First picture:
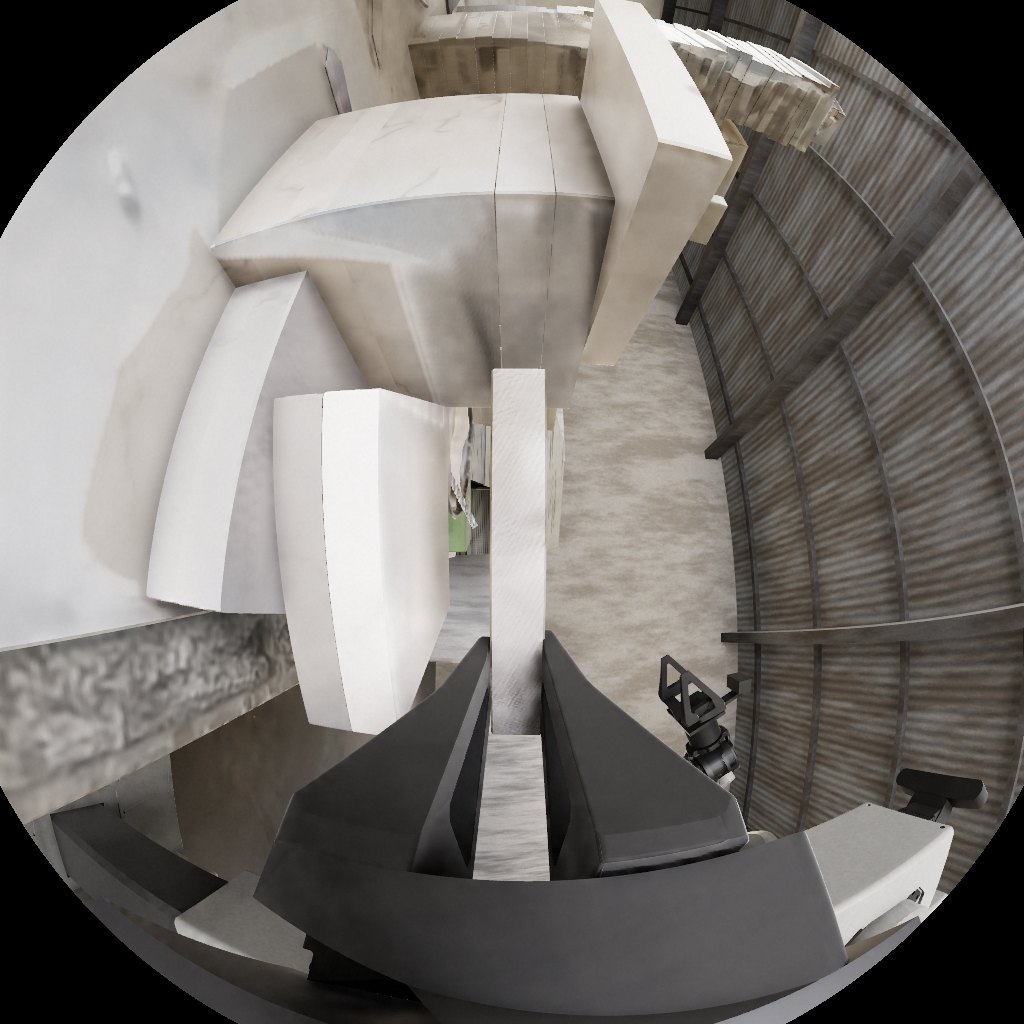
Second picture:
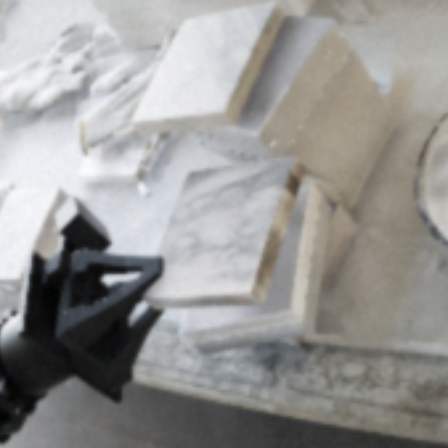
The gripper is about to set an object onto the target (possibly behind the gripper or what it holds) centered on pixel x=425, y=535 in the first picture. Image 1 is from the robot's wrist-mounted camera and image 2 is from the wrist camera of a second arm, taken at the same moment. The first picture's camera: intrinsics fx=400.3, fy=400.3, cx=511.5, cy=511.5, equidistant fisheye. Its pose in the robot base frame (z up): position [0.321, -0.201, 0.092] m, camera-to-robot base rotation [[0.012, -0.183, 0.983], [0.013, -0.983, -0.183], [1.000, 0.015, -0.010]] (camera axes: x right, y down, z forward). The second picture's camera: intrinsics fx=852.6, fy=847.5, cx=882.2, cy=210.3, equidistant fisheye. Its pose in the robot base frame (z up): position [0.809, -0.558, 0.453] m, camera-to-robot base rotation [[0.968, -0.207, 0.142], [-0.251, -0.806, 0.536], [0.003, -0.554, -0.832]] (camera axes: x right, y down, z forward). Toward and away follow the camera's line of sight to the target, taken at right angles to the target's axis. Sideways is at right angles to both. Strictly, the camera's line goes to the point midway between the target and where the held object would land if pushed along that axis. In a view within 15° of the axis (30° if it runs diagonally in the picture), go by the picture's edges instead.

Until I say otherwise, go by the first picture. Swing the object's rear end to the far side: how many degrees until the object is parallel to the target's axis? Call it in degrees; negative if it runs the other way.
+1
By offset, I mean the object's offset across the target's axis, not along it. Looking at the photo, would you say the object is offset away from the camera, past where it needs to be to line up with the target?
Yes
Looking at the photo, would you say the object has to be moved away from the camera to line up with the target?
No
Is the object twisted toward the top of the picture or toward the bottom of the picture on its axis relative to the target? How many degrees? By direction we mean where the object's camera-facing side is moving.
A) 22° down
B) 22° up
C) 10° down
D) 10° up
D
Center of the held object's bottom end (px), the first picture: [500, 543]
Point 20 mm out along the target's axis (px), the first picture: [480, 537]
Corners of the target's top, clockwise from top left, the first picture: [373, 376], [448, 407], [451, 604], [400, 739]
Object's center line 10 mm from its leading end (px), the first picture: [527, 543]
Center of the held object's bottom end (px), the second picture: [227, 239]
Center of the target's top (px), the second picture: [242, 257]
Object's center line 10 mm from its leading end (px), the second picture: [219, 230]
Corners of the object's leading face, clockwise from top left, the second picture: [199, 183], [306, 168], [264, 305], [154, 309]
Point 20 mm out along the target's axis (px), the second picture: [226, 241]
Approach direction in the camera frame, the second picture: [0.00, 0.55, 0.83]
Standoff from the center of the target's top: 2.68 cm
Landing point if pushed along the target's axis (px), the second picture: [249, 260]
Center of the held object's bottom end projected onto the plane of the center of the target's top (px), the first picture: [430, 541]
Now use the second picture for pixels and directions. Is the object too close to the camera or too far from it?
Too close
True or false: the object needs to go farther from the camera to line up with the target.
True
